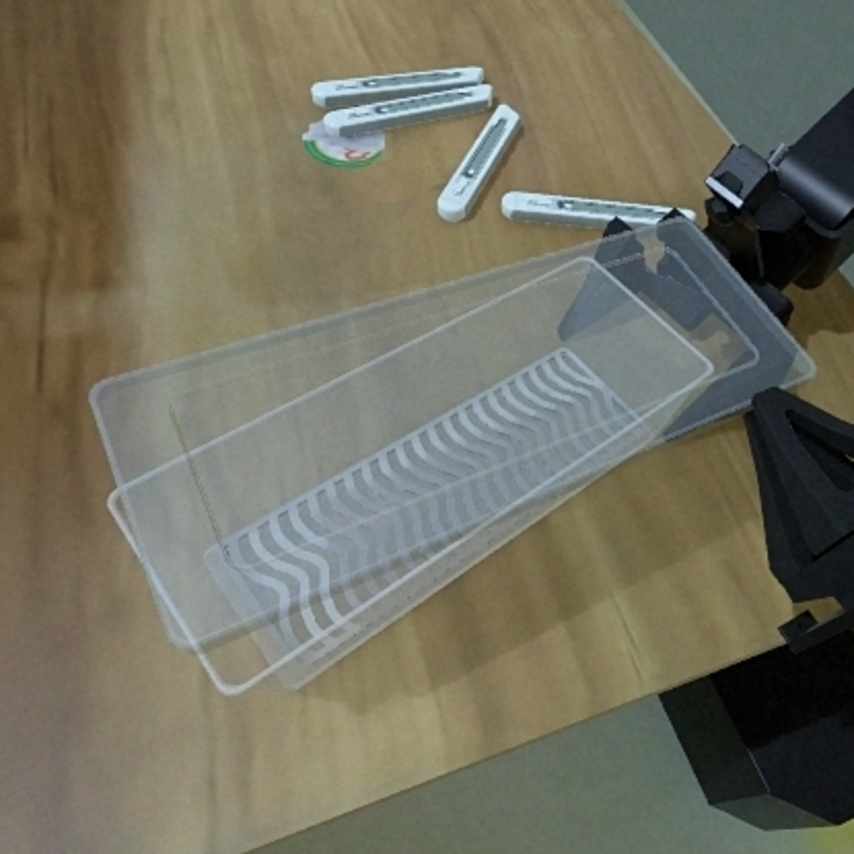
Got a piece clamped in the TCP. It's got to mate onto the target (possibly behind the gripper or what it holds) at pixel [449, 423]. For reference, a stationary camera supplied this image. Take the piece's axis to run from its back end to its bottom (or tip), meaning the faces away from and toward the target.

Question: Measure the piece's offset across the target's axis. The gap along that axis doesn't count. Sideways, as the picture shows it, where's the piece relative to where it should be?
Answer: Too far right

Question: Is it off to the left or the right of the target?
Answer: right

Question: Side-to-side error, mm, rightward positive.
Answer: 20 mm

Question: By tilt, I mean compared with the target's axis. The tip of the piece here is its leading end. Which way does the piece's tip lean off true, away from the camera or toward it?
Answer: Away

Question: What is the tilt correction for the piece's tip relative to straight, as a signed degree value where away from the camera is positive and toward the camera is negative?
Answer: -2°

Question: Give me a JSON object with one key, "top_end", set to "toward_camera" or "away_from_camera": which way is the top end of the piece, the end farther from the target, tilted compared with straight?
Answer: {"top_end": "toward_camera"}

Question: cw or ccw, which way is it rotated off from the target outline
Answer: cw

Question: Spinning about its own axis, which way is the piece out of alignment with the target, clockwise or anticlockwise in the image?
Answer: It's out clockwise.

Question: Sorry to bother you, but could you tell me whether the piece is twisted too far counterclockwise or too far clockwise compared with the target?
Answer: Clockwise

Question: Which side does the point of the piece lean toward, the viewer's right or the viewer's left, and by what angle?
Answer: The viewer's left, 2°

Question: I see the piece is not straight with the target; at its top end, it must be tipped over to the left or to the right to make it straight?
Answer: It must be tipped to the left.

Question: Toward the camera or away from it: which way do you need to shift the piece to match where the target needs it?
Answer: Away

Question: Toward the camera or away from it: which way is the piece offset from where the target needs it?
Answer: Toward
